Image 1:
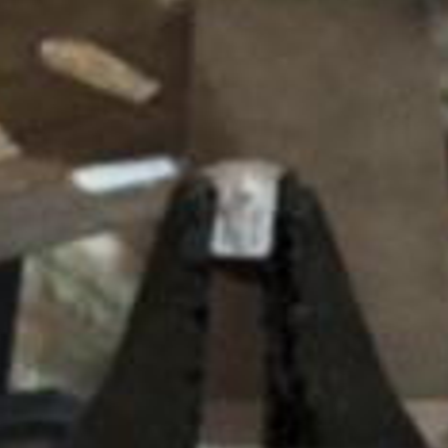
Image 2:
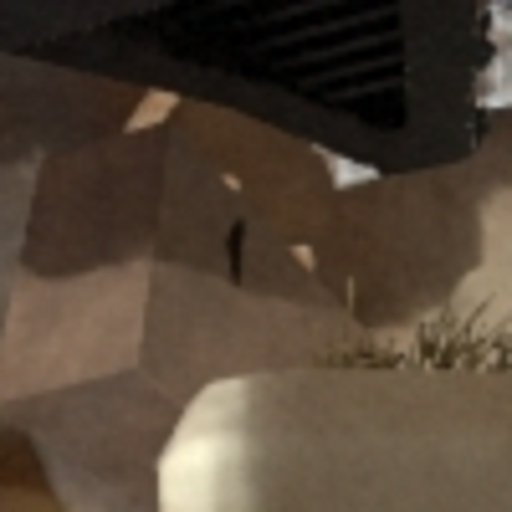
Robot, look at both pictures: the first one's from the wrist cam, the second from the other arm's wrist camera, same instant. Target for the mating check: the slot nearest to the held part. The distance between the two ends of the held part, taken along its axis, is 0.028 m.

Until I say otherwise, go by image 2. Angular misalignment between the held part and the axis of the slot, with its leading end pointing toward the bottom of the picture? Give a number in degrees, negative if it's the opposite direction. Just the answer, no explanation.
+3.5
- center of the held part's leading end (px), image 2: [337, 167]
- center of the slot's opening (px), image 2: [234, 247]
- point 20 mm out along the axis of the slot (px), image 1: [258, 212]
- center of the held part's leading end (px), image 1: [237, 252]
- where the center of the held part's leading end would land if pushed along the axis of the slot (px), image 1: [230, 319]

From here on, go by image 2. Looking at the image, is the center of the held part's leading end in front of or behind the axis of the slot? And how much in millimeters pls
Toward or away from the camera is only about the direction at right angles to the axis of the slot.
in front, 4.9 mm

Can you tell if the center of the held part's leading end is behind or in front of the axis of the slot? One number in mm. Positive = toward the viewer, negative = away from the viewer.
+4.9
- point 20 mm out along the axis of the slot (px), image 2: [337, 219]

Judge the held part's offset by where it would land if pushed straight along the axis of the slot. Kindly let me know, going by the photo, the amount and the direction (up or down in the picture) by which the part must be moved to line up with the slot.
Down, 8.3 mm
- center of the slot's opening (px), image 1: [250, 270]
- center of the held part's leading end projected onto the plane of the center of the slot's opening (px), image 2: [209, 204]

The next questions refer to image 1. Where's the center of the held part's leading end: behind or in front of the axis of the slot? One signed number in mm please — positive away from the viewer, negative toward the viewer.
-9.3

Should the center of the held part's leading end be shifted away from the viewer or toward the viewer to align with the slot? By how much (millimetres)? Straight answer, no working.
away, 9.3 mm
